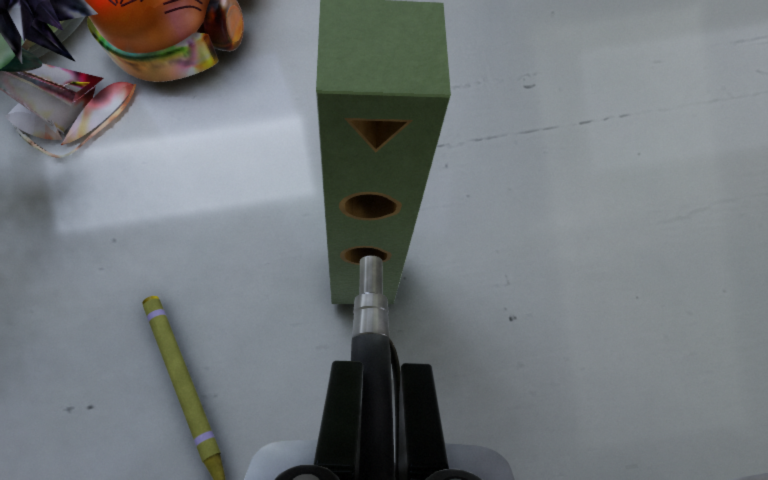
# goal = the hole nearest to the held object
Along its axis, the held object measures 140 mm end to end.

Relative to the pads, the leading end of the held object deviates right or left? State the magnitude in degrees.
2 deg left
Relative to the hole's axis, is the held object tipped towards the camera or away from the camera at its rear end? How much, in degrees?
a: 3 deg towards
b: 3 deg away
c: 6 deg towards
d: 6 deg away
a
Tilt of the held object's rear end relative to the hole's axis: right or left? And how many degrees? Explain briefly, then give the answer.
Leading end at (371, 259)
50 mm back along its center line: (370, 457)
If it were straight, that would be at (372, 458)
The difference has a component of 1.6 px left
At about 4.33 px/mm, that's 1.6 / 4.33 = 0.4 mm
Its rear end leans asin(0.4 / 50) = 0° that way
Answer: 0 deg
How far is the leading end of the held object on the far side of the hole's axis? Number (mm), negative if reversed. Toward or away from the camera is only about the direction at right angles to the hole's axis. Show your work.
Leading end at (371, 259), hole at (370, 206)
Gap along the axis ≈ 21.9 mm
Pushed straight in, it lands at (370, 189)
Its miss has a component of 17.5 px towards the camera
Scale that way ≈ 1.62 px/mm
Offset = 17.5 / 1.62 = 10.8 mm
Answer: -10.8
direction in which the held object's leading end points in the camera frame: [-0.01, -0.89, 0.46]
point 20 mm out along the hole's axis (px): (370, 267)
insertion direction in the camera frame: [-0.01, -0.91, 0.41]
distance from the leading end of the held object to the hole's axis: 10.8 mm
